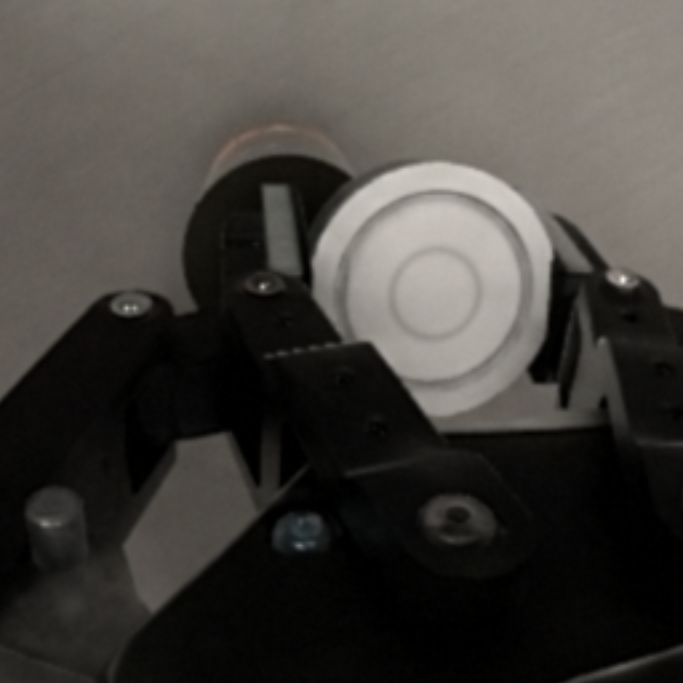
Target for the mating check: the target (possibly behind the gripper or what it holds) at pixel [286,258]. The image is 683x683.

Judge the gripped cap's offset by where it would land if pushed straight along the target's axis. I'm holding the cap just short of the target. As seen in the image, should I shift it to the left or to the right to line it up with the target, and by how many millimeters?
To the left, 21.4 mm
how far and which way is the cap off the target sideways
21.4 mm right
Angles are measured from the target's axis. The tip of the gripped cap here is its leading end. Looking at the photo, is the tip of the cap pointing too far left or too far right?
It's pointing too far left.
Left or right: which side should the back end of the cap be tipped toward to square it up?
Left
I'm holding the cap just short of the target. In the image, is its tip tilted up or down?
Down
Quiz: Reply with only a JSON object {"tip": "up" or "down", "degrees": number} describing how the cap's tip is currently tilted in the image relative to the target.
{"tip": "down", "degrees": 3.7}
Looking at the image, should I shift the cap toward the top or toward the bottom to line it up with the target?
Shift it toward the bottom of the image.
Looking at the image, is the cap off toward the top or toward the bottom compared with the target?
It's off toward the top of the image.
